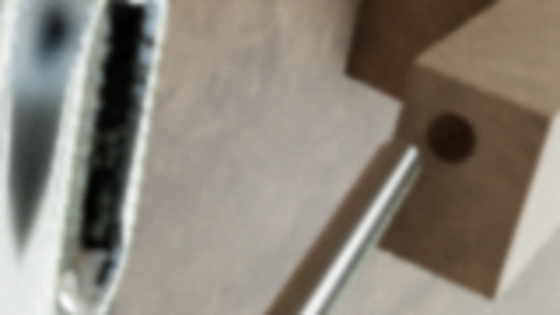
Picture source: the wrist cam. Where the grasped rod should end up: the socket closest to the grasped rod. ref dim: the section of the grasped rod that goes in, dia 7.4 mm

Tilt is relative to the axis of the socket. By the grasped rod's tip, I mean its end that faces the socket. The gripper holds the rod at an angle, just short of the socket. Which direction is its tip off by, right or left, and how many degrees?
Left, 7.5 degrees

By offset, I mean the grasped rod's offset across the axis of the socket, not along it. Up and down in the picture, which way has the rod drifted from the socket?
Up

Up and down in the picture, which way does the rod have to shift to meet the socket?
Down

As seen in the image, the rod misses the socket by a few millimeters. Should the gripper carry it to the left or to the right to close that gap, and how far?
To the right, 2.3 mm

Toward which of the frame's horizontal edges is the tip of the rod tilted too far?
Toward the top edge

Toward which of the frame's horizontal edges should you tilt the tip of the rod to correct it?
Toward the bottom edge

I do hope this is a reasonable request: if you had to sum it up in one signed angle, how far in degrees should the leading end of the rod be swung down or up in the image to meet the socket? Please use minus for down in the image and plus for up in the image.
-4.1°
